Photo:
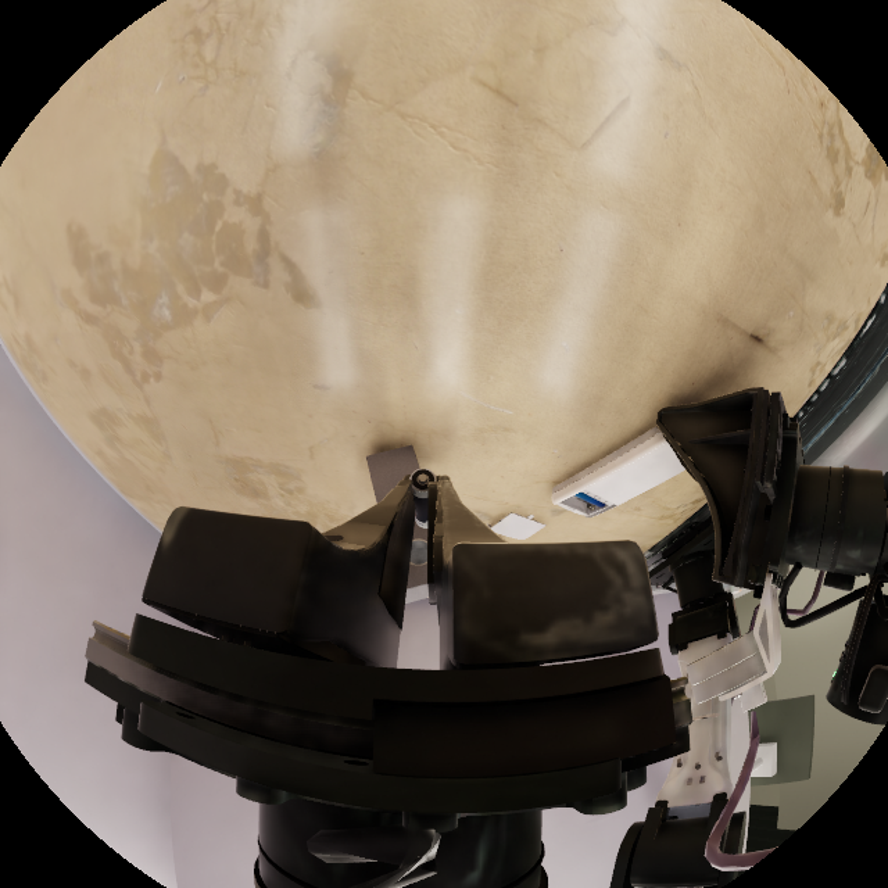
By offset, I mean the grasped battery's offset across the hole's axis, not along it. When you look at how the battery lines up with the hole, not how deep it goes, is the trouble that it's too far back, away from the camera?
Yes
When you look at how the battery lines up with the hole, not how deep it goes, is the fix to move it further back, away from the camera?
No
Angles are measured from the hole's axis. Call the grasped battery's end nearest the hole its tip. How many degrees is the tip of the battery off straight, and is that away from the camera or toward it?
5°, away from the camera
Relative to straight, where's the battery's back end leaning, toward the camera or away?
It's leaning toward the camera.
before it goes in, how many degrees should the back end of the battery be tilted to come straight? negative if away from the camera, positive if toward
-5°
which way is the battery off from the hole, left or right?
right
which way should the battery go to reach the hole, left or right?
left
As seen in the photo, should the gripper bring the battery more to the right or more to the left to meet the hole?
It should bring it more to the left.
